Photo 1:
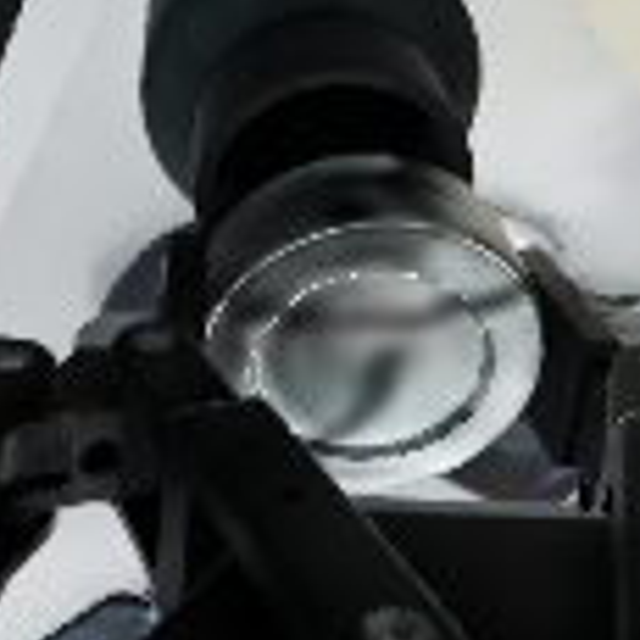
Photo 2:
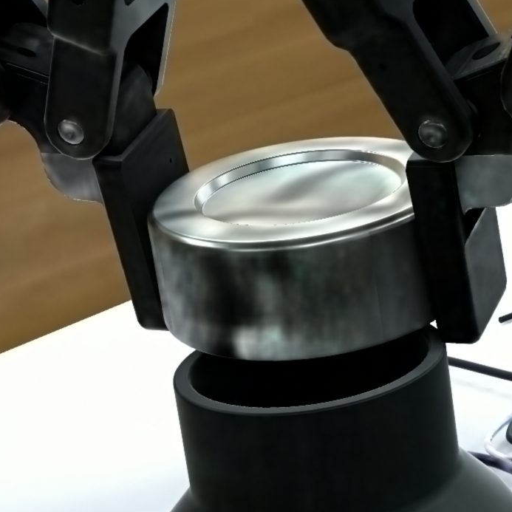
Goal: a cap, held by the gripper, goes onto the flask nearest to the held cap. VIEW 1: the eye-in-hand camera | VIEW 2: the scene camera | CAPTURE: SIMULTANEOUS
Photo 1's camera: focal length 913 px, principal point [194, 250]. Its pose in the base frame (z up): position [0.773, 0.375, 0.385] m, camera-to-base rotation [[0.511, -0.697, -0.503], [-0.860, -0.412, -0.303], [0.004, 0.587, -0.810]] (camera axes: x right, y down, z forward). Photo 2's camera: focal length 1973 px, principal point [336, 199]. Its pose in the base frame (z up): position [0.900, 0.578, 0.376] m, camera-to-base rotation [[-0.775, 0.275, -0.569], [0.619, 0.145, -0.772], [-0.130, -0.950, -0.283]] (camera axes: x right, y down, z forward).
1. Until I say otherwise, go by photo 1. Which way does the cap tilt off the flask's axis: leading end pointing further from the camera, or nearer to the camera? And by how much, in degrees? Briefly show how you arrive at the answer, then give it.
If it were straight, the cap would be seen about 40° from end-on
It's seen about 37° from end-on
Its rear end leans 40 - 37 = 3° nearer to the camera, so its leading end points further from the camera
=> Further, 3 degrees

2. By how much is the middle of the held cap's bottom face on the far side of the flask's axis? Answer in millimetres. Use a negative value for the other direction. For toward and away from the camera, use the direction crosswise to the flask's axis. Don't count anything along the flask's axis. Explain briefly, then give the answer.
Photo 1: leading end at [353, 293], flask at [333, 197]
Photo 2: leading end at [316, 296], flask at [308, 357]
Let g be the gap along the axis, d the offset away from photo 1's camera, and s the offset to the right in photo 1
s ≈ -0.4 mm
In photo 1 it looks 17.6 mm out along the axis: 0.55 g + 0.83 d = 17.6
In photo 2 it looks 10.9 mm out along the axis: 0.93 g + 0.35 d + 0.05 s = 10.9
Solving: g = 5.0 mm, d = 17.9 mm
=> +17.9
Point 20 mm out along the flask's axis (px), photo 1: [349, 266]
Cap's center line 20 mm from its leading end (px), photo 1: [369, 365]
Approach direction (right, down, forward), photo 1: [0.00, -0.59, 0.81]
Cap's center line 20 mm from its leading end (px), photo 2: [301, 195]
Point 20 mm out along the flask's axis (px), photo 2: [293, 251]
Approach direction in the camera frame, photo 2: [0.13, 0.95, 0.28]
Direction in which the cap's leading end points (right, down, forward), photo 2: [0.13, 0.93, 0.33]
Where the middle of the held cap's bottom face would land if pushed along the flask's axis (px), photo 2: [320, 321]
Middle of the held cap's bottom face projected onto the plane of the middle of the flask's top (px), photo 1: [349, 276]
